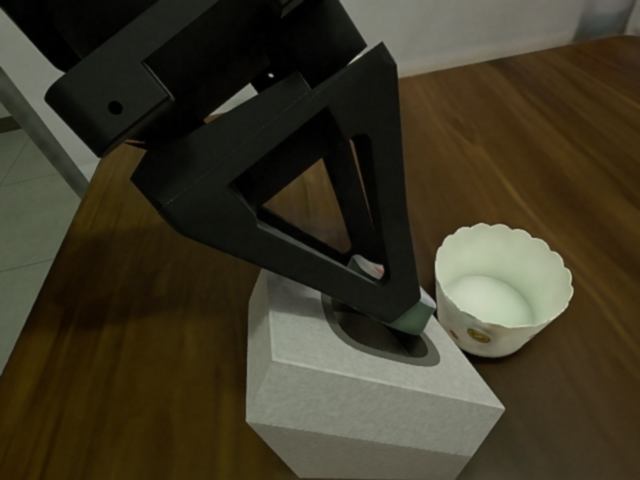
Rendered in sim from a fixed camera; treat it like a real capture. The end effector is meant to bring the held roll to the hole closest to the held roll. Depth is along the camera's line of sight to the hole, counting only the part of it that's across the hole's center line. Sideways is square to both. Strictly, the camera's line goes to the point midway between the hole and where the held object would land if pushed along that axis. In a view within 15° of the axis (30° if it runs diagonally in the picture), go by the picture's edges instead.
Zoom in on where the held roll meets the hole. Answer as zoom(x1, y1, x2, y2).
zoom(290, 230, 460, 400)
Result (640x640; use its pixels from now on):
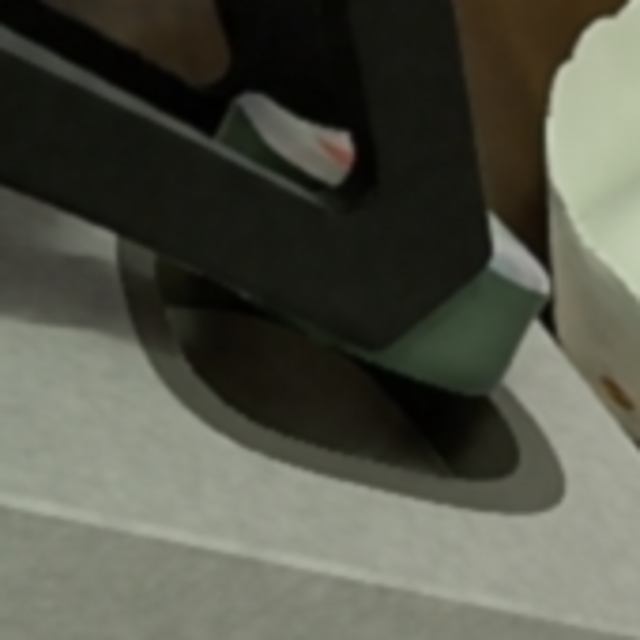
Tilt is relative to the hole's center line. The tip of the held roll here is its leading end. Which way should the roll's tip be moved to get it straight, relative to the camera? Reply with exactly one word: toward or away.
away
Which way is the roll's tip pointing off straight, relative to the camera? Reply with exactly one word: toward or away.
toward
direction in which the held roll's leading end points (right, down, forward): [-0.45, 0.88, 0.15]
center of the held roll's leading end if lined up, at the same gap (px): [343, 318]
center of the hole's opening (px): [327, 348]
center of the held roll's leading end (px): [326, 295]
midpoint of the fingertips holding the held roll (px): [360, 234]
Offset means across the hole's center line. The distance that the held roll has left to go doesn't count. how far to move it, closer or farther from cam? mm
closer, 3.2 mm
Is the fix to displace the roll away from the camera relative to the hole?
No
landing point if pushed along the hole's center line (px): [311, 324]
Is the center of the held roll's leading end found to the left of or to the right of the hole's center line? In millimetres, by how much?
left, 2.6 mm
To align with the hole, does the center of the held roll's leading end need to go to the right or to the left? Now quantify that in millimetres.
right, 2.6 mm
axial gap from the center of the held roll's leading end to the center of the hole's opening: 3.8 mm
